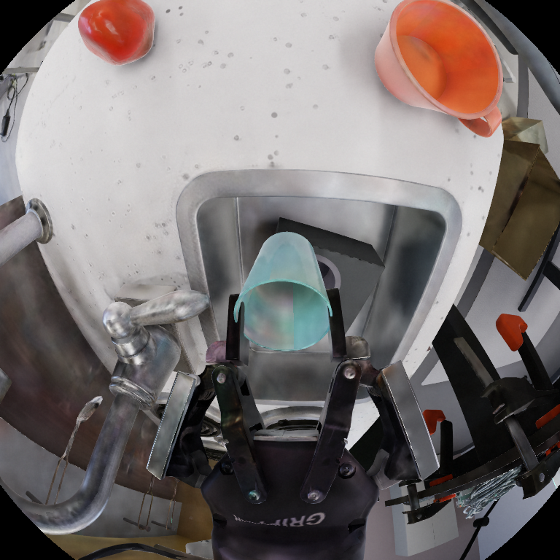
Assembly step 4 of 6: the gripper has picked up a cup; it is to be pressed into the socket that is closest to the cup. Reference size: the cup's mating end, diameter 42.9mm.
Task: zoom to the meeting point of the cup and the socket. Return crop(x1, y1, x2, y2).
crop(110, 140, 350, 380)
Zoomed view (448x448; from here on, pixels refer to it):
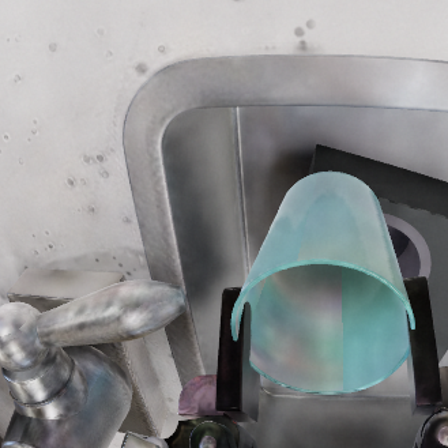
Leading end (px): (330, 216)
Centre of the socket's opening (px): (366, 268)
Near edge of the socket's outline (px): (366, 220)
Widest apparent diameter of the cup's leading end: 101 px
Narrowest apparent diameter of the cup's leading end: 88 px
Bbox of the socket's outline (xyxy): [312, 221, 420, 309]
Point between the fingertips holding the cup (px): (326, 284)
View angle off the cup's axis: 27°
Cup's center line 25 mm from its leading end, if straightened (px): (329, 252)
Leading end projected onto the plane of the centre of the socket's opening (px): (331, 209)
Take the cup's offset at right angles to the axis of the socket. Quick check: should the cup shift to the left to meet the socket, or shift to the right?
It should shift to the right.
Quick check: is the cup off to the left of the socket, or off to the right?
It's off to the left.
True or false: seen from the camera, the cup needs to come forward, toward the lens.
False
